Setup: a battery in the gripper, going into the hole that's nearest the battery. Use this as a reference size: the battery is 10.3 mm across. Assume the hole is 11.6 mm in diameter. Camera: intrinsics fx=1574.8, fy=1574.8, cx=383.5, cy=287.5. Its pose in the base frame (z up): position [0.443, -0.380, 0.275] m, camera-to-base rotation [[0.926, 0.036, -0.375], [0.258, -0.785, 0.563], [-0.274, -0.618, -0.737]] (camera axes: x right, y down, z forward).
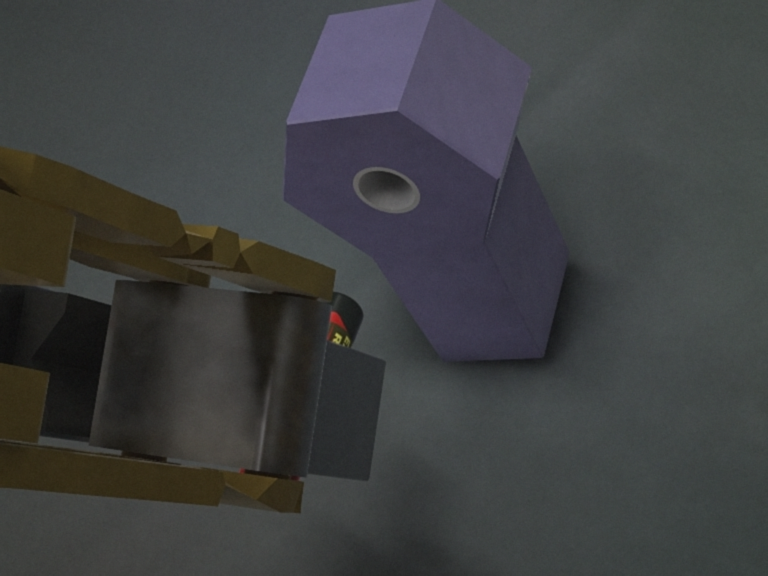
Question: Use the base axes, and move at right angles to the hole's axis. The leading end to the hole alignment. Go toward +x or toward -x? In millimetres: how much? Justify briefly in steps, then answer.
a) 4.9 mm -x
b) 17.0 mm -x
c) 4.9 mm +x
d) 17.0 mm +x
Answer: Move to the right ≈ 1.3 mm, along [0.88, 0.00, -0.48]
Move away from the viewer ≈ -7.9 mm, along [-0.48, 0.00, -0.88]
x: 1.3 × 0.88 + -7.9 × -0.48 = 4.9 mm
Answer: c

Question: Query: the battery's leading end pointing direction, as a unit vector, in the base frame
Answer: [0.00, 1.00, -0.09]

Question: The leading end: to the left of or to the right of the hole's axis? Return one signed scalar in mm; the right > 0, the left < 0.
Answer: -1.3

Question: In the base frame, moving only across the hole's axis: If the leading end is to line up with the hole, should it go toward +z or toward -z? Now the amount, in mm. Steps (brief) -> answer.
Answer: Move to the right ≈ 1.3 mm, along [0.88, 0.00, -0.48]
Move away from the viewer ≈ -7.9 mm, along [-0.48, 0.00, -0.88]
z: 1.3 × -0.48 + -7.9 × -0.88 = 6.3 mm
Answer: 6.3 mm +z

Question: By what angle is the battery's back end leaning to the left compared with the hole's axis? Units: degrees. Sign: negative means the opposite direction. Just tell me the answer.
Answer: 3

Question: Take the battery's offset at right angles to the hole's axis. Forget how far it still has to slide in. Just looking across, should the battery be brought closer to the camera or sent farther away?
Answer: closer

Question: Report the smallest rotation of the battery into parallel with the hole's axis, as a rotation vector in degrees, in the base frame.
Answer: [5, 0, 0]

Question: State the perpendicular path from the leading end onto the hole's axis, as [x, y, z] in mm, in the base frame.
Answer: [4.8, 0.0, 6.3]

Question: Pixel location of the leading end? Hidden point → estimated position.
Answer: (340,304)

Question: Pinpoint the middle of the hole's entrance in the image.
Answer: (386,190)

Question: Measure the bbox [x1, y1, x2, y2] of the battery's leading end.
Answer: [315, 286, 365, 322]

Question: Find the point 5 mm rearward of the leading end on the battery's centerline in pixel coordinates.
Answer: (332,323)

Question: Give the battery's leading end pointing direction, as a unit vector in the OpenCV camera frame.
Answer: [0.29, -0.73, 0.63]

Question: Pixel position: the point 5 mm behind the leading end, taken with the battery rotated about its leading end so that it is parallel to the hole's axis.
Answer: (333,325)

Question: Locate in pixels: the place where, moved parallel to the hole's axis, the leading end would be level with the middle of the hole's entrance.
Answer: (372,211)
